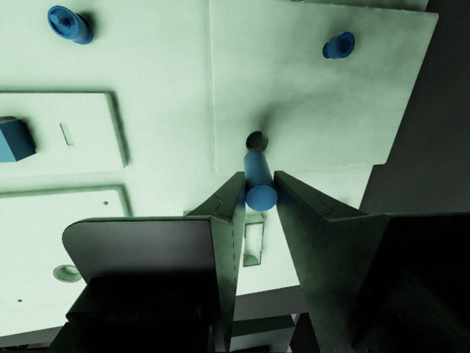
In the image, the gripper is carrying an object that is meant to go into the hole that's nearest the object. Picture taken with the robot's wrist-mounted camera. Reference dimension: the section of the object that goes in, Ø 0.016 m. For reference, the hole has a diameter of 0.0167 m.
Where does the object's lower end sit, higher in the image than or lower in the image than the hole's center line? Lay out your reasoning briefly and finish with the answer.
Leading end at (254, 160), hole at (257, 142)
Gap along the axis ≈ 8.1 mm
Pushed straight in, it lands at (251, 157)
Its miss has a component of 14.2 px toward the bottom of the picture
Scale that way ≈ 1.31 px/mm
Offset = 14.2 / 1.31 = 10.8 mm
=> lower

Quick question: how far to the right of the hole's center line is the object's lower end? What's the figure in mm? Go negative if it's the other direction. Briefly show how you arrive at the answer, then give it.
Leading end at (254, 160), hole at (257, 142)
Gap along the axis ≈ 8.1 mm
Pushed straight in, it lands at (251, 157)
Its miss has a component of 5.0 px to the left
Scale that way ≈ 1.32 px/mm
Offset = 5.0 / 1.32 = 3.8 mm
=> -3.8
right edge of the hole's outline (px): (268, 142)
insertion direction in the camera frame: [-0.18, -0.42, 0.89]
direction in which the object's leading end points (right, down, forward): [0.02, -0.44, 0.90]
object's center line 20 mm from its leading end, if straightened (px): (263, 172)
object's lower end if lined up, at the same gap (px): (260, 145)
